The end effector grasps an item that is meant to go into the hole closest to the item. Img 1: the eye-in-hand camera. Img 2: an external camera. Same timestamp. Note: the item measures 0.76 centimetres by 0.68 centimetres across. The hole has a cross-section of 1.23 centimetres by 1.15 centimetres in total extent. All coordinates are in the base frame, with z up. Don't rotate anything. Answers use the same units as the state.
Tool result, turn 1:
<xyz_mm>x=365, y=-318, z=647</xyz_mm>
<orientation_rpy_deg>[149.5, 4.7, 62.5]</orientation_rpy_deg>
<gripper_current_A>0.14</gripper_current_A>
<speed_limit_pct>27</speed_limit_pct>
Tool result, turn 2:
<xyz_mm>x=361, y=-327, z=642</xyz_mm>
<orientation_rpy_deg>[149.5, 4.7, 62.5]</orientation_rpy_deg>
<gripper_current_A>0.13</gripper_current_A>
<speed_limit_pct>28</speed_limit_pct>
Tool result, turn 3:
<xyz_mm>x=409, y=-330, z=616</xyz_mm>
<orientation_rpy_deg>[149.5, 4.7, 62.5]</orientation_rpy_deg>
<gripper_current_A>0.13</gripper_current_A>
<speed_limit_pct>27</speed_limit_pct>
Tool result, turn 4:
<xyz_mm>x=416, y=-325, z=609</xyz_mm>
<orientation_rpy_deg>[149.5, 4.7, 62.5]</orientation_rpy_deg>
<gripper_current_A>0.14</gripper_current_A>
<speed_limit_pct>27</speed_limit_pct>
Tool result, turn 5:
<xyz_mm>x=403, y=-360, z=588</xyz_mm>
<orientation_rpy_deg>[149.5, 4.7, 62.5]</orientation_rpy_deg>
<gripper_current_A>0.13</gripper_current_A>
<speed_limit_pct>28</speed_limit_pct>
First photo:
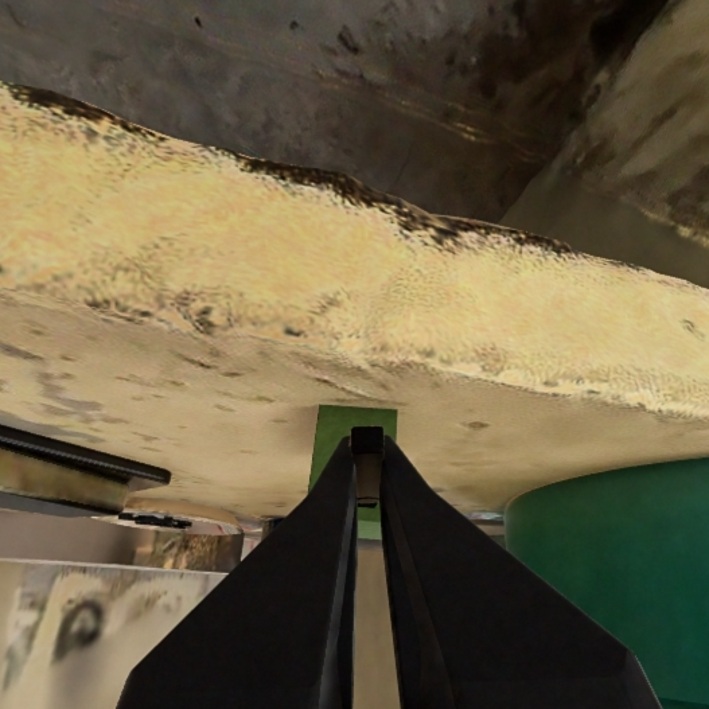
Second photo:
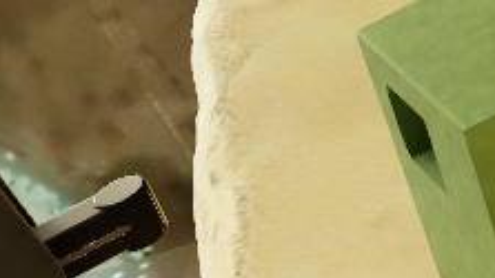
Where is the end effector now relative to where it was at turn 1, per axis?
x=38, y=-42, z=-59
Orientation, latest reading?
[149.5, 4.7, 62.5]
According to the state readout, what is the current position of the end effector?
x=403, y=-360, z=588
